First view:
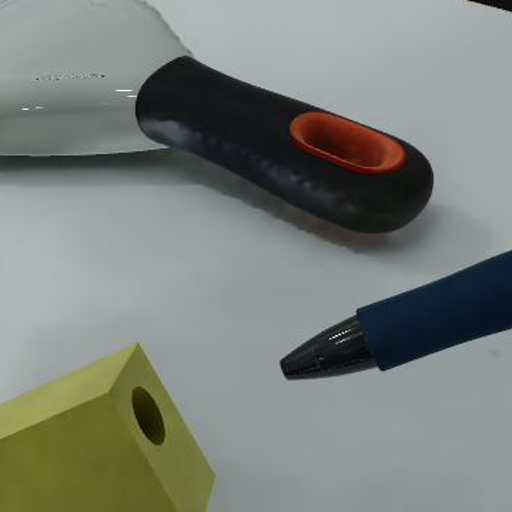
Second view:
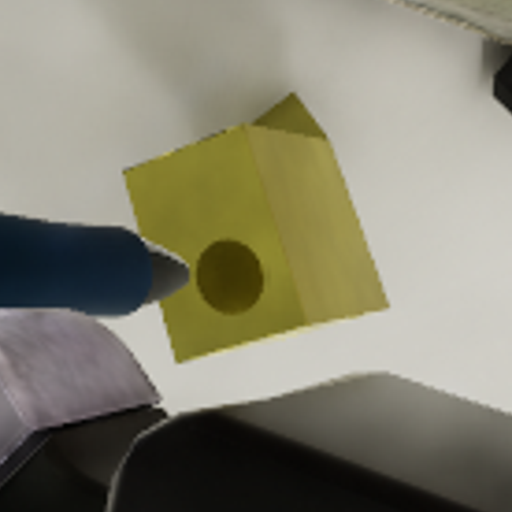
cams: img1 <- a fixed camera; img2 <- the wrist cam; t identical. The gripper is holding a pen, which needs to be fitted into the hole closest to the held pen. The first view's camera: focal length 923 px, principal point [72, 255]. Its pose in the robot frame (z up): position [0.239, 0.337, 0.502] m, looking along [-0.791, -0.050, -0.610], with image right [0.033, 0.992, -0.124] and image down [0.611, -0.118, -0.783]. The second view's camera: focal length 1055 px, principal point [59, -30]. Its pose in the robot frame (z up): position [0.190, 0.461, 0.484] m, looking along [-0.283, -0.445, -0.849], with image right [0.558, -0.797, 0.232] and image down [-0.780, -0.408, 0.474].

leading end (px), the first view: [283, 370]
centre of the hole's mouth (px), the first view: [148, 415]
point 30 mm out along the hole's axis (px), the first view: [287, 358]
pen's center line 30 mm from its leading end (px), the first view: [453, 310]
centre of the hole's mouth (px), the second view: [229, 276]
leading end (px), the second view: [179, 274]
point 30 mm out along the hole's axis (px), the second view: [142, 284]
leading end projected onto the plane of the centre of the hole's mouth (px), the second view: [261, 267]
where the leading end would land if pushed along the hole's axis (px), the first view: [141, 428]
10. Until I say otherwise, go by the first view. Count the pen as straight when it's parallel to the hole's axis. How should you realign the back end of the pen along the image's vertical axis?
Tilt it up
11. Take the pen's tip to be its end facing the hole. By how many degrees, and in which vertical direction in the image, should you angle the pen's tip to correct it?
3° down
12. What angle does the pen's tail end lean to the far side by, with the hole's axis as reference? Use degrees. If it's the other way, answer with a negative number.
5
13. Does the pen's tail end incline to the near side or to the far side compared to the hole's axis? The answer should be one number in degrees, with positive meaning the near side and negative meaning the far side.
-5
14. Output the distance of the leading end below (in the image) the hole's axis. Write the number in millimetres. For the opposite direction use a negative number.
2
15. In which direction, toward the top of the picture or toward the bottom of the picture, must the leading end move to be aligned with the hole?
up
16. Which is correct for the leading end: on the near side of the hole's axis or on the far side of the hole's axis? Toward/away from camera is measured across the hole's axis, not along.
near side
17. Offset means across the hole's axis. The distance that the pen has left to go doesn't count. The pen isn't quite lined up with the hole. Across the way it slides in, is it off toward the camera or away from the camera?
toward
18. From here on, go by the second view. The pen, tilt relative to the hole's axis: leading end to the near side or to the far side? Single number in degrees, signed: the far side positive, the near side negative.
-4
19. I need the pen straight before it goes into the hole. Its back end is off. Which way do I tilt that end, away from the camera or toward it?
Toward the camera.
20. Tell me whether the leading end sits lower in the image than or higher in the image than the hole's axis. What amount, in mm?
higher, 1 mm
